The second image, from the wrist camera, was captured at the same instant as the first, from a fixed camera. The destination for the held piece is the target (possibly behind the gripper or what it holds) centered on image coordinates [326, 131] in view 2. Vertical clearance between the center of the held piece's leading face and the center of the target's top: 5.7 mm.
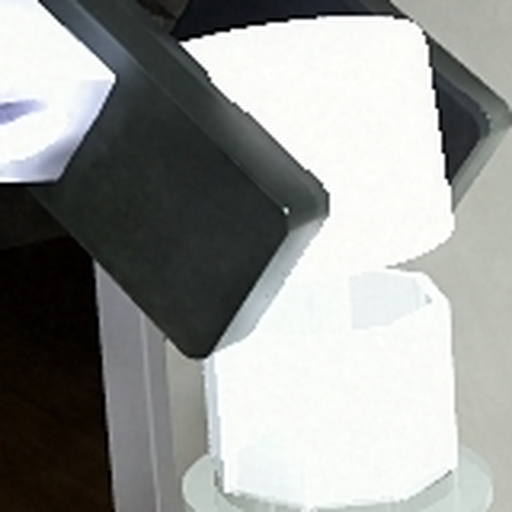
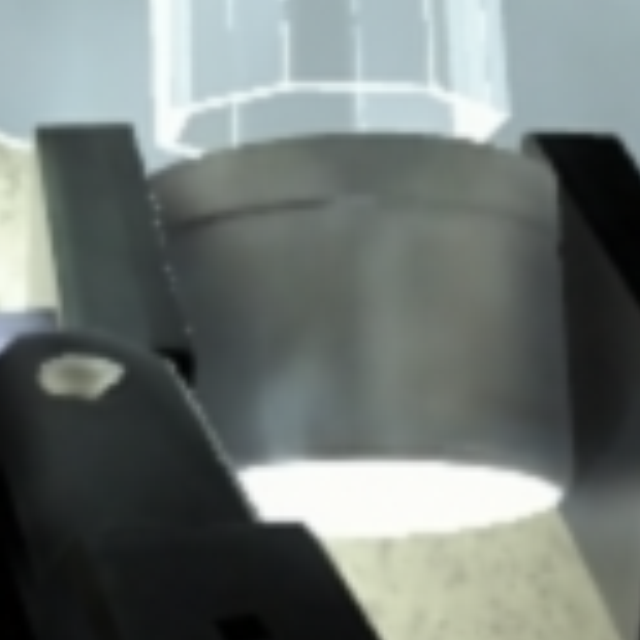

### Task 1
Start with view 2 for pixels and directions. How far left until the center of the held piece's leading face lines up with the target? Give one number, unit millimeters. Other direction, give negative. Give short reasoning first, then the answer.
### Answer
Leading end at (335, 201), target at (326, 131)
Gap along the axis ≈ 5.7 mm
Pushed straight on, it lands at (332, 125)
Its miss has a component of 5.5 px right
Scale that way ≈ 13.67 px/mm
Offset = 5.5 / 13.67 = 0.4 mm
=> 0.4
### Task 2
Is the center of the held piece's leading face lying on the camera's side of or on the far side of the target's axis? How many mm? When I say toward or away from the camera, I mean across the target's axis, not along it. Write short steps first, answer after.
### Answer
View 2: leading end at (335, 201), target at (326, 131)
View 1: leading end at (303, 244), target at (321, 299)
Let g be the gap along the axis, d the offset away from view 2's camera, and s the offset to the right in view 2
s ≈ 0.4 mm
In view 2 it looks 5.1 mm out along the axis: 0.97 g + 0.25 d = 5.1
In view 1 it looks -1.6 mm across the axis (right is positive): 0.92 d + 0.4 s = -1.6
Solving: g = 5.8 mm, d = -1.9 mm
=> camera's side, 1.9 mm
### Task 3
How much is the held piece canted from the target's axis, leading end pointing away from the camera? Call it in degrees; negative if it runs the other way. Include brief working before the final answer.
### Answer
If it were straight, the held piece would be seen about 77° from end-on
It's seen about 72° from end-on
Its tail end leans 77 - 72 = 5° towards the camera, so its leading end points away from the camera
=> 5
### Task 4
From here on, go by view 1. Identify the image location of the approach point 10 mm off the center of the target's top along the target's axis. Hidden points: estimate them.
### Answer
(315, 207)
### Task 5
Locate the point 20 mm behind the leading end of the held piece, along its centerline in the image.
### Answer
(278, 57)
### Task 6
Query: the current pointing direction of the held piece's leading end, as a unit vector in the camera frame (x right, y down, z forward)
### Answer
[0.14, 0.98, 0.13]
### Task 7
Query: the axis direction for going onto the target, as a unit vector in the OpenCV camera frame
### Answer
[0.07, 0.98, 0.18]
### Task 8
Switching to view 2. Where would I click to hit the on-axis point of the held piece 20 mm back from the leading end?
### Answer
(352, 478)
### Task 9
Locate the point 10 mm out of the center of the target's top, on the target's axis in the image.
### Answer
(332, 264)
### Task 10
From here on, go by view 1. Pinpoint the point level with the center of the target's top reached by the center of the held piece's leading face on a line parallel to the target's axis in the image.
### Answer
(306, 297)
